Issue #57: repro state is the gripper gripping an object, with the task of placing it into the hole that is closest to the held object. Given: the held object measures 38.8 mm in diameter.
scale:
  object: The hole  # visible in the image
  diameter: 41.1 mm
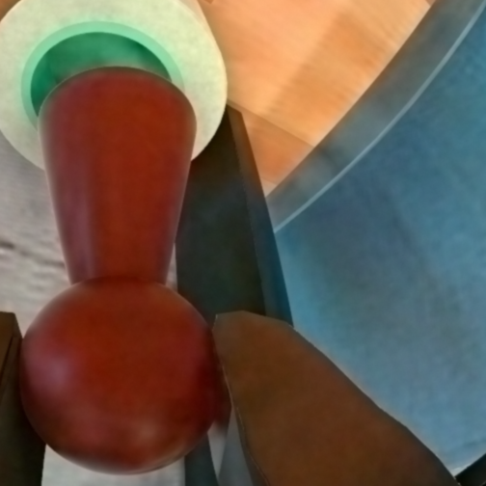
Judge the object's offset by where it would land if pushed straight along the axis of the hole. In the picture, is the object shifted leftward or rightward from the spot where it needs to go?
It's shifted rightward.
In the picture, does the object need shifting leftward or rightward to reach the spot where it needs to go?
It needs shifting leftward.
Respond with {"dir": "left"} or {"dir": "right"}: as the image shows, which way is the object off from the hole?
{"dir": "right"}
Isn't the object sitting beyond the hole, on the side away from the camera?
No
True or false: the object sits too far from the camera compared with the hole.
False
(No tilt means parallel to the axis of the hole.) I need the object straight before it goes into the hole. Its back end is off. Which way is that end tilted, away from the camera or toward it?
Away from the camera.
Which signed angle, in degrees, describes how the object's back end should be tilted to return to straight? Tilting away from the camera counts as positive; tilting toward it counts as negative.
-5°
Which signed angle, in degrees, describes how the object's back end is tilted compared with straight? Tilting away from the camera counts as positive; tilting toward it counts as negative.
+5°
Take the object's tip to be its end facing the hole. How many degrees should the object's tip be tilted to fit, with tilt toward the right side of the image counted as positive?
4°
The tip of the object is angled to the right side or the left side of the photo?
It is angled to the left side.
